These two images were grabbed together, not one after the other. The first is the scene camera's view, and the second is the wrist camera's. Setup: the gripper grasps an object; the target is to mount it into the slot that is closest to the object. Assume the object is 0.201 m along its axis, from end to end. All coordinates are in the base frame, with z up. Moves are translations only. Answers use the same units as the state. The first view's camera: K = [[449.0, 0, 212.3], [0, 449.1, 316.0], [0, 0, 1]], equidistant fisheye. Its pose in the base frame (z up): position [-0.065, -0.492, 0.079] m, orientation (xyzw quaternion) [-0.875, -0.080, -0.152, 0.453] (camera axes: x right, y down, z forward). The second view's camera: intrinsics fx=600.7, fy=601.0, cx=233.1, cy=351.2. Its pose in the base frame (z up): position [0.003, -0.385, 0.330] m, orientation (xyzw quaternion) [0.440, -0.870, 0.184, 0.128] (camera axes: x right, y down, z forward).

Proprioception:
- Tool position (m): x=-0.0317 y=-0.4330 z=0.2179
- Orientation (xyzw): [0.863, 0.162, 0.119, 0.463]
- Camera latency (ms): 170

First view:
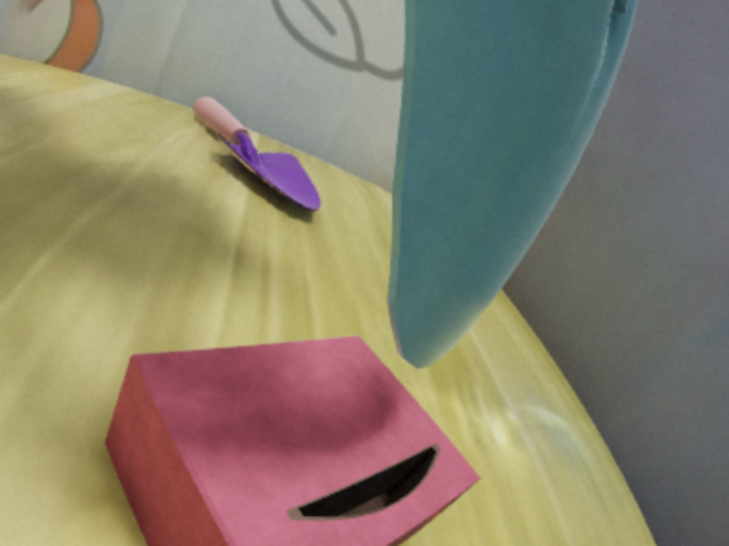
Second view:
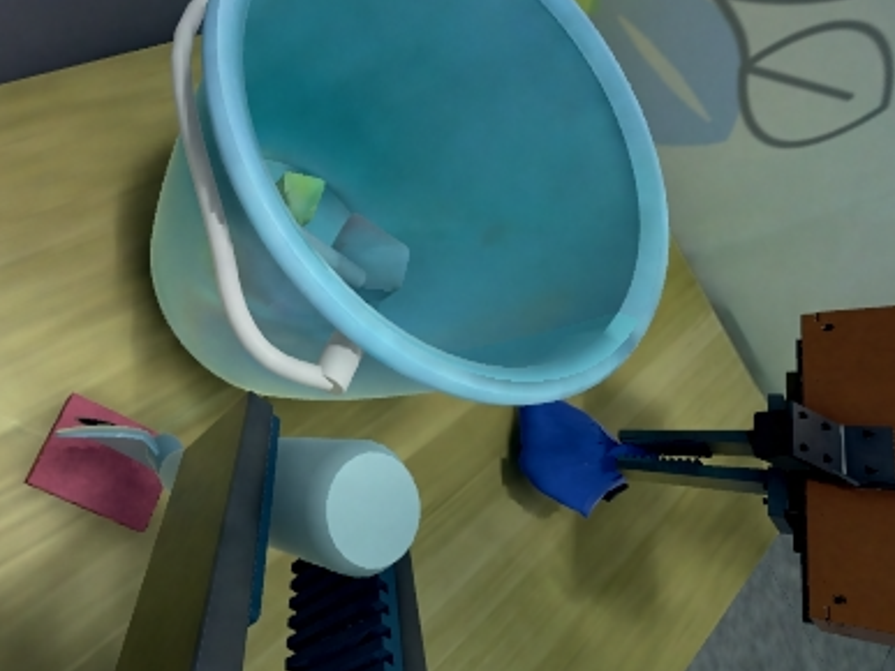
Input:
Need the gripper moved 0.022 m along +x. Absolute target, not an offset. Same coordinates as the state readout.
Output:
x=-0.0097 y=-0.4330 z=0.2179
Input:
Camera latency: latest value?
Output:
170 ms
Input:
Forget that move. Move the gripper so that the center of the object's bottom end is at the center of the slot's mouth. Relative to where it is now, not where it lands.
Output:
x=0.0038 y=-0.0097 z=-0.0201
